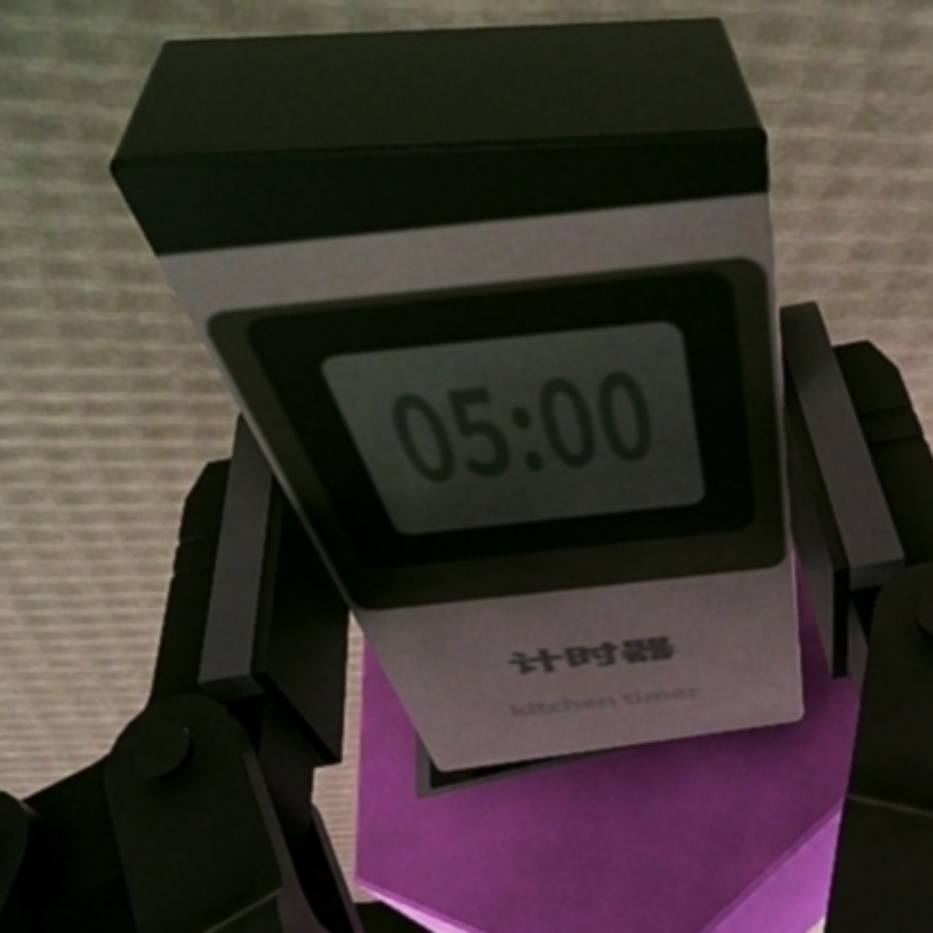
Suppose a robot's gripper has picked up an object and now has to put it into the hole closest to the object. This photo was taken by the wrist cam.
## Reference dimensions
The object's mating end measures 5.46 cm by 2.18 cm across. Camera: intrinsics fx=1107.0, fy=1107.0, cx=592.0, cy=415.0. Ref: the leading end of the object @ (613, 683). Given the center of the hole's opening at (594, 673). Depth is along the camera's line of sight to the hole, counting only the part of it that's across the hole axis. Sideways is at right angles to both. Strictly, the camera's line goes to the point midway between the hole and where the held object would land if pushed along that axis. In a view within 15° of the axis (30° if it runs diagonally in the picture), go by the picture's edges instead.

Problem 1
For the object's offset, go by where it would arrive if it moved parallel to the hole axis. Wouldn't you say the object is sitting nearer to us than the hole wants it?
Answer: Yes
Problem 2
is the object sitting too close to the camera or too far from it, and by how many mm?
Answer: too close to the camera, 8 mm
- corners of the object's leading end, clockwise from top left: (440, 648), (774, 599), (804, 722), (437, 774)
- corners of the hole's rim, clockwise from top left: (428, 647), (752, 561), (786, 703), (429, 789)
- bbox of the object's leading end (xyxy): [437, 599, 804, 774]
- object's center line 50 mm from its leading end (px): (565, 462)
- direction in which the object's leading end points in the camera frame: [0.13, 0.70, 0.70]
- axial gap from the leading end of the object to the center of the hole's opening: 8 mm
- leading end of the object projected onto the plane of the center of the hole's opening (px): (627, 704)
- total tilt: 12 deg
